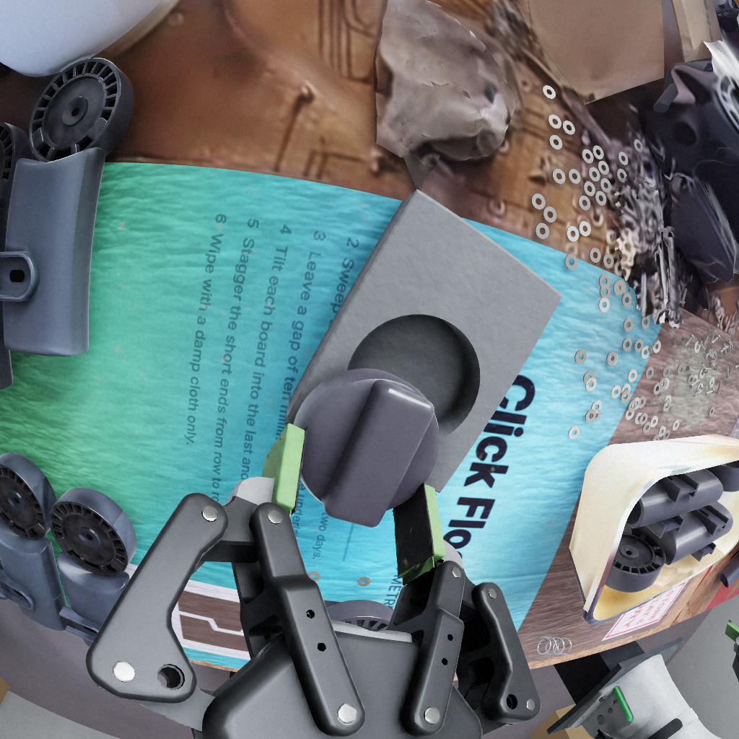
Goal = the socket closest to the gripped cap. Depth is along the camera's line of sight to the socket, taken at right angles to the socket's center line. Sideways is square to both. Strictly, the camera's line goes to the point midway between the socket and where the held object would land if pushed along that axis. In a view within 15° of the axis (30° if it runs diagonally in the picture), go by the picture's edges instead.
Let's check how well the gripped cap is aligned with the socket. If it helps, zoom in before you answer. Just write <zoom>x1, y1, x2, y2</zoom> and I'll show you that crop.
<zoom>170, 240, 600, 670</zoom>
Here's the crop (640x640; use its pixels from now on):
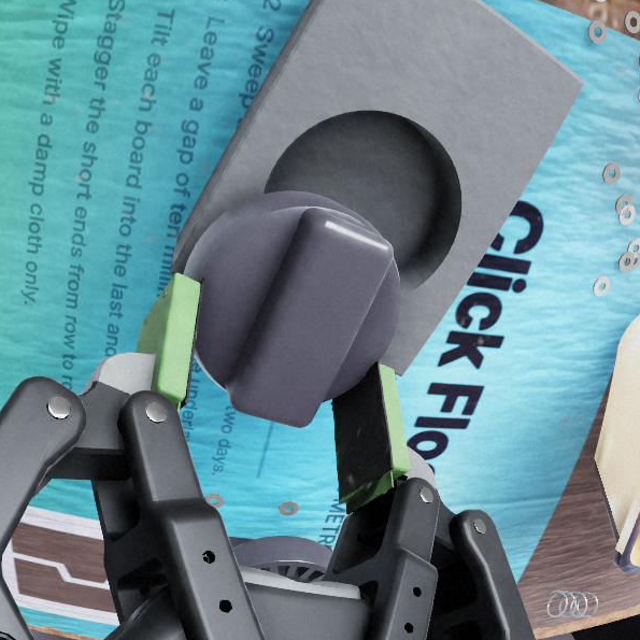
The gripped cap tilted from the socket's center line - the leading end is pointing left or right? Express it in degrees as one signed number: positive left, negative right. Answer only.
10
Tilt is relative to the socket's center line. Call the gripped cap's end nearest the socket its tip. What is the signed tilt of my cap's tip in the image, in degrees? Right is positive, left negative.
-10°
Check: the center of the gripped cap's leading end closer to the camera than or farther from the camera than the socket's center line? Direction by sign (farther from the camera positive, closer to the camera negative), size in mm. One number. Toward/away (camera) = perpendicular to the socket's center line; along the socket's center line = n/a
9
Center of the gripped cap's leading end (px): (285, 294)
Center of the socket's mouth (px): (365, 214)
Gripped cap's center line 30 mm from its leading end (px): (315, 333)
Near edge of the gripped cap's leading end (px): (238, 203)
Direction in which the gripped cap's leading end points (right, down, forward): [-0.26, -0.16, 0.95]
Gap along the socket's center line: 7 mm
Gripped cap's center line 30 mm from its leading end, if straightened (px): (298, 345)
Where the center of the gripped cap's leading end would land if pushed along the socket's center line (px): (283, 284)
